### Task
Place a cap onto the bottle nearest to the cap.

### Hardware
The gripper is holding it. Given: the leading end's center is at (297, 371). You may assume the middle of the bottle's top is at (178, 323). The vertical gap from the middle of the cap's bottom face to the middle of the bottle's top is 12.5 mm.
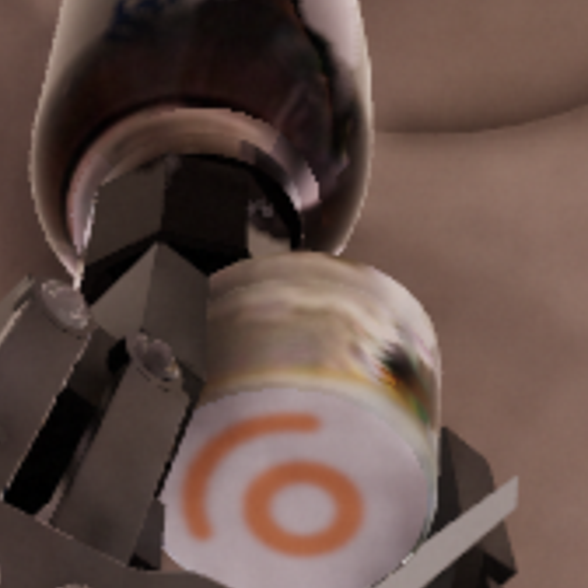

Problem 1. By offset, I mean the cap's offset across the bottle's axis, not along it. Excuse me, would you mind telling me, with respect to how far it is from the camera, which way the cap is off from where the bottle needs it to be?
Too near the camera
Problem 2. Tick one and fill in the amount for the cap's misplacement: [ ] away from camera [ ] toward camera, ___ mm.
Toward camera, 3.0 mm
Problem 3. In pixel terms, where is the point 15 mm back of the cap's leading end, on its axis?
(291, 459)
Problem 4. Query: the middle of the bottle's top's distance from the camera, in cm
19.5 cm
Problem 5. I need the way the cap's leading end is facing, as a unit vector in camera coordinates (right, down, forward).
[0.00, -0.46, 0.89]
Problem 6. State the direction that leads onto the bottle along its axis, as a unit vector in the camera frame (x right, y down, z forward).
[-0.06, -0.48, 0.88]
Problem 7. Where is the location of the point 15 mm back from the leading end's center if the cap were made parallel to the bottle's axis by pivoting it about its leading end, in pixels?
(300, 462)
